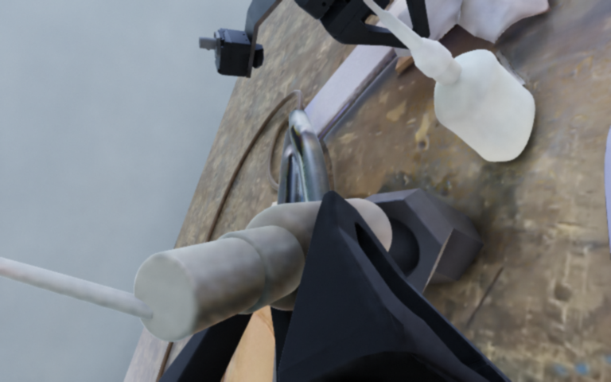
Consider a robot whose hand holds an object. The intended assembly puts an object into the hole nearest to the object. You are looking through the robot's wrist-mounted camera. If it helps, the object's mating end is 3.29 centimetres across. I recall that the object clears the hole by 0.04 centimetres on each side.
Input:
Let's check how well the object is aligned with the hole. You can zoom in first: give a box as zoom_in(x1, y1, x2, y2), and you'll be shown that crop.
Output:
zoom_in(170, 52, 500, 382)
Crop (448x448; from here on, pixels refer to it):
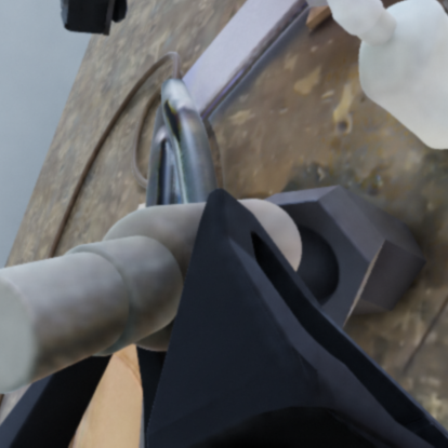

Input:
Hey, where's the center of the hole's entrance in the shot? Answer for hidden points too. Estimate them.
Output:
[291, 267]

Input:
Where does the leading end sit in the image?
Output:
[256, 245]

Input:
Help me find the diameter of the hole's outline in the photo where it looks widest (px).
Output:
96

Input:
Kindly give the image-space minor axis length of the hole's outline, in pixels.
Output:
84

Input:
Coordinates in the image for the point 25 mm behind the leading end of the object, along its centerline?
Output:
[229, 254]

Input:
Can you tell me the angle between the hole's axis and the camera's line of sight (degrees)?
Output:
25

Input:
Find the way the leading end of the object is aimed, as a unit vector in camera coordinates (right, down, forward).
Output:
[0.45, 0.00, 0.89]

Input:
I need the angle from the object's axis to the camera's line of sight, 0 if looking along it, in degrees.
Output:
20

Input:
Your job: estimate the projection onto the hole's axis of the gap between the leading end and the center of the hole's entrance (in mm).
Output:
12

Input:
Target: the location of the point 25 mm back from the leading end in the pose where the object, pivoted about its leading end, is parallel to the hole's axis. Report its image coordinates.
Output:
[225, 266]

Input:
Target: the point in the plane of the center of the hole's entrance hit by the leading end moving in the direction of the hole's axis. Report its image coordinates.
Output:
[267, 237]

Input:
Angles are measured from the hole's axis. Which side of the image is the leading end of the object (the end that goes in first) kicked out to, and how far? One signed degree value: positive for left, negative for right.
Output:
2°

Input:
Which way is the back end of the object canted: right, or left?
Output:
It's canted right.

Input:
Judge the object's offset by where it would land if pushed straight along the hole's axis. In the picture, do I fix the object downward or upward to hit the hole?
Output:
Fix it downward in the picture.

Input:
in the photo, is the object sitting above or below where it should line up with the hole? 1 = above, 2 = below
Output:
1

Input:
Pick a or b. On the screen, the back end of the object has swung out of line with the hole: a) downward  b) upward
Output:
b

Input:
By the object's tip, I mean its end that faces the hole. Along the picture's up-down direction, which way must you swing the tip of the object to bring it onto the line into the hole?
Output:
Upward

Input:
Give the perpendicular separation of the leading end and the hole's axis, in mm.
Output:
14
